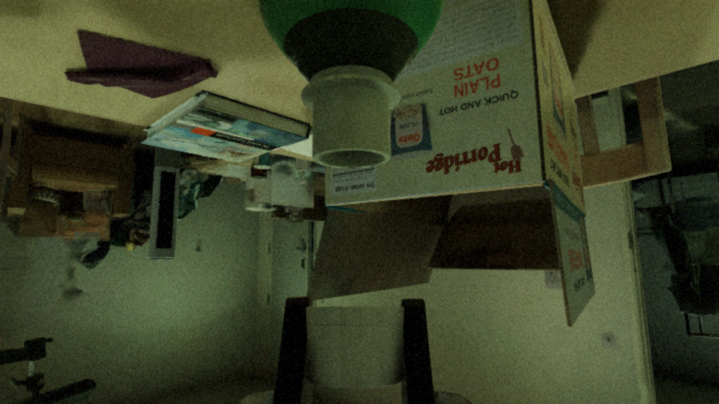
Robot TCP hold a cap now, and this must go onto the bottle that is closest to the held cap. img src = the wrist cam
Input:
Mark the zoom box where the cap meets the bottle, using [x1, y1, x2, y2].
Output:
[160, 24, 540, 404]
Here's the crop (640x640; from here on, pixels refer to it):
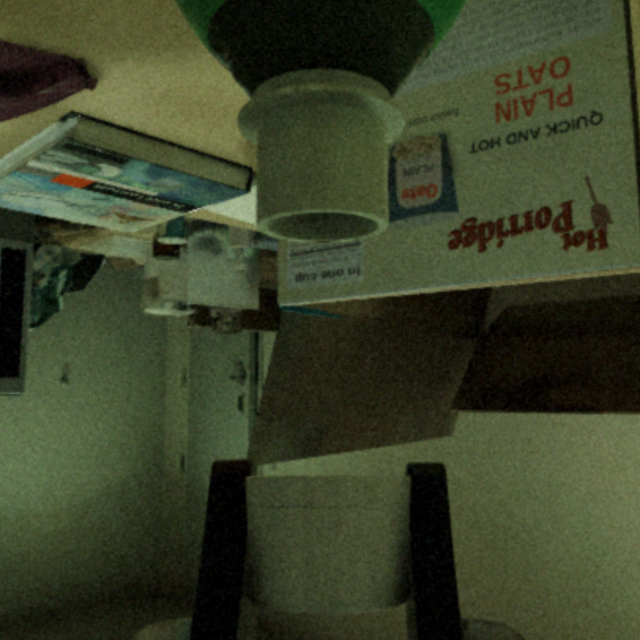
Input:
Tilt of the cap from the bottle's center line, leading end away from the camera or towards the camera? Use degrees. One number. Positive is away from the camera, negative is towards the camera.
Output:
7
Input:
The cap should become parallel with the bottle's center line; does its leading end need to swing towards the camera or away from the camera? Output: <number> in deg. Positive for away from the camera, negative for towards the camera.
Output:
-7
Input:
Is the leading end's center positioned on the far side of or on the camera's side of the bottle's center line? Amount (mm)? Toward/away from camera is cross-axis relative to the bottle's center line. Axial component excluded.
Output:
far side, 3 mm
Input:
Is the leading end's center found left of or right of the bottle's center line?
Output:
right
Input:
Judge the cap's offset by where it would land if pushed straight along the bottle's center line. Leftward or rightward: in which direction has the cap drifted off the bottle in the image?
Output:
Rightward
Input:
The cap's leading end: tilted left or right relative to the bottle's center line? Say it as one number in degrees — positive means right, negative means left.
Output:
1
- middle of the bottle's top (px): (322, 228)
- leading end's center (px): (328, 475)
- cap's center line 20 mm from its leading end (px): (328, 592)
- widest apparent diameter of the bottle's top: 132 px
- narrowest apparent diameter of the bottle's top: 34 px
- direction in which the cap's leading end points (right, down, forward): [0.00, -0.96, 0.26]
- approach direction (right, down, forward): [-0.01, -0.99, 0.14]
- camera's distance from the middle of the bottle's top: 12.2 cm
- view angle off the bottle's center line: 76°
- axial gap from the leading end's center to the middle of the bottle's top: 46 mm
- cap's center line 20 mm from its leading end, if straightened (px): (329, 589)
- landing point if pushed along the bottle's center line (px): (326, 232)
